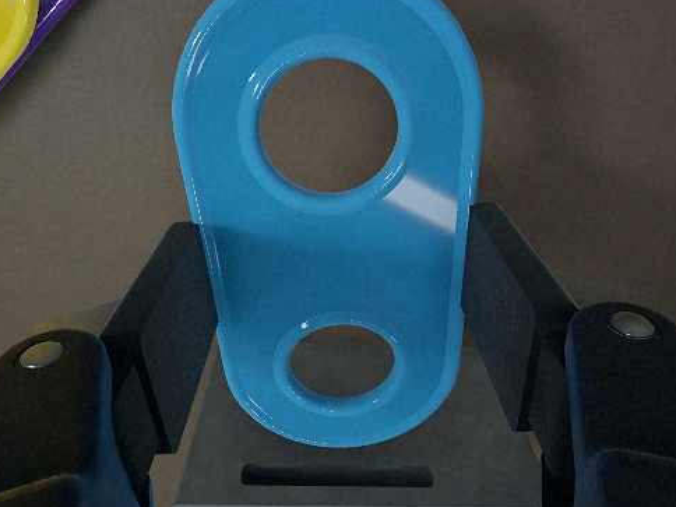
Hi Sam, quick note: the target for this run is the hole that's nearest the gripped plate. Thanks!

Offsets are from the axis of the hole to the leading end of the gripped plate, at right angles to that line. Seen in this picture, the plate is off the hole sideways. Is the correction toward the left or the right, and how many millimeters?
Toward the left, 2 mm

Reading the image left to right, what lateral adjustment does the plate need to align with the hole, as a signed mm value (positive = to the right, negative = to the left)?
-2 mm

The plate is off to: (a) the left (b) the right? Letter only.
b

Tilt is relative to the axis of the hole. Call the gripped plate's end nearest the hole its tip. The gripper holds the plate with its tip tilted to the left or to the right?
The tip is tilted to the right.

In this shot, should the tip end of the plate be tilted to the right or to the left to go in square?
It should be tilted to the left.

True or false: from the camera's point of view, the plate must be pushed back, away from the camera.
False
